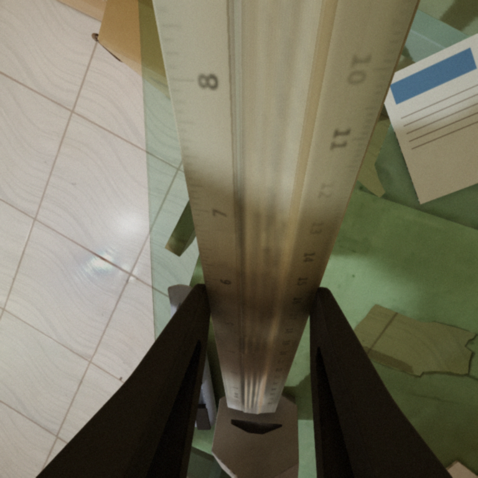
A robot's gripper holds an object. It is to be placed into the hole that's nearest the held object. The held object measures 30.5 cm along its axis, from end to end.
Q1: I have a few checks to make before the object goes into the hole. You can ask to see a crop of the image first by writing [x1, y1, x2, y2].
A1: [190, 310, 340, 460]
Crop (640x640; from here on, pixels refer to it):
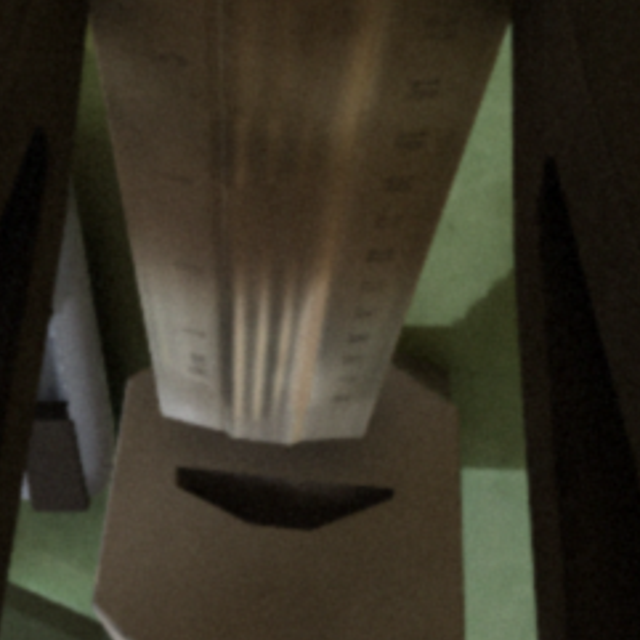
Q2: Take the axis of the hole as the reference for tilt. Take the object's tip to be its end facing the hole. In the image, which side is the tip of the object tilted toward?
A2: Left
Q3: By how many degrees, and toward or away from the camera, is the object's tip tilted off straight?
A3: 8 degrees, away from the camera.
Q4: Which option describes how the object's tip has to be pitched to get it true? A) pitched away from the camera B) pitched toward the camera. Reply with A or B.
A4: B
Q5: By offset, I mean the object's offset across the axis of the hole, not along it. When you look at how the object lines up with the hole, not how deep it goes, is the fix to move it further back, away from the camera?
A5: No
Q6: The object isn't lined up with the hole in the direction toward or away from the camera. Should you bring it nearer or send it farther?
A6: Nearer
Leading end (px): (261, 430)
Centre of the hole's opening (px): (281, 502)
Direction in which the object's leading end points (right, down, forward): [0.02, 0.67, 0.74]
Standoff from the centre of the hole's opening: 16.0 mm
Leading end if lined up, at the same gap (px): (273, 468)
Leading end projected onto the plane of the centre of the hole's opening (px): (270, 465)
